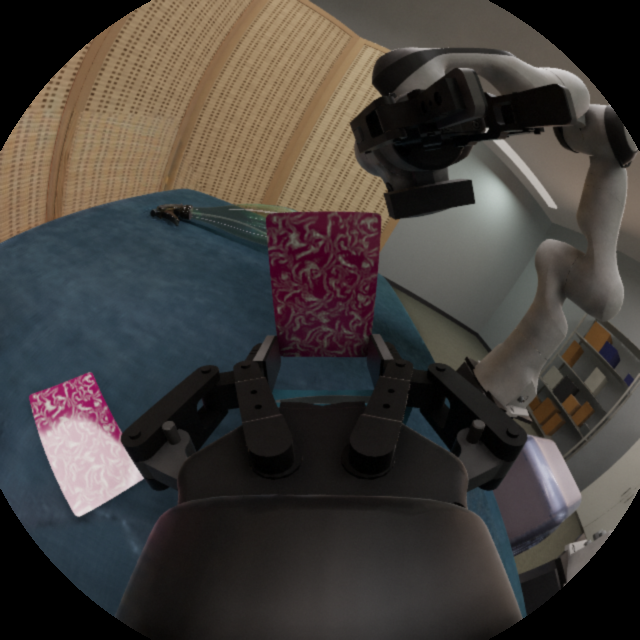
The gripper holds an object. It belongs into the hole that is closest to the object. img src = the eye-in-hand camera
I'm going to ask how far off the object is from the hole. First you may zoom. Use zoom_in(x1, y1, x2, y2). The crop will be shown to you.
zoom_in(230, 160, 540, 470)
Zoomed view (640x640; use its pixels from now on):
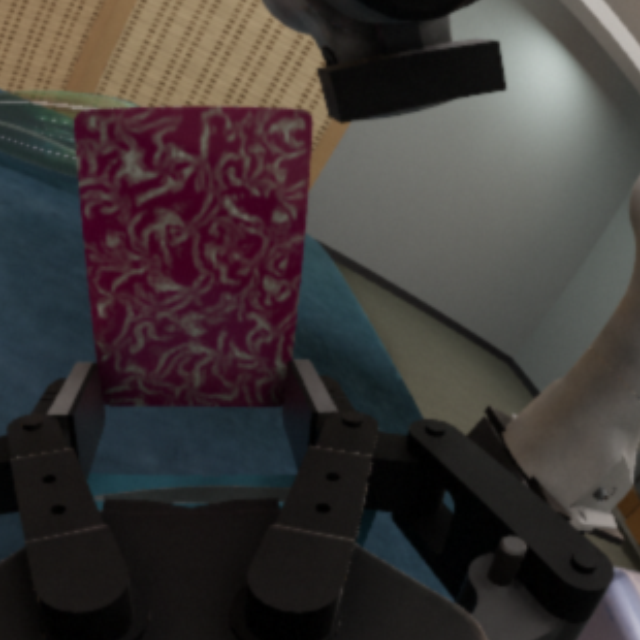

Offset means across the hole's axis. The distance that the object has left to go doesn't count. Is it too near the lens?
No

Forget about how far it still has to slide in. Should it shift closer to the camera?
Yes
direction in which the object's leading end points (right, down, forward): [0.01, 0.86, 0.50]
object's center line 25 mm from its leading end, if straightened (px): (194, 337)
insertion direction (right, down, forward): [0.01, 0.86, 0.51]
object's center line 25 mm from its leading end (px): (194, 336)
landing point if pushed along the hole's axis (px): (194, 422)
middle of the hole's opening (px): (217, 494)
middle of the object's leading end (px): (194, 406)
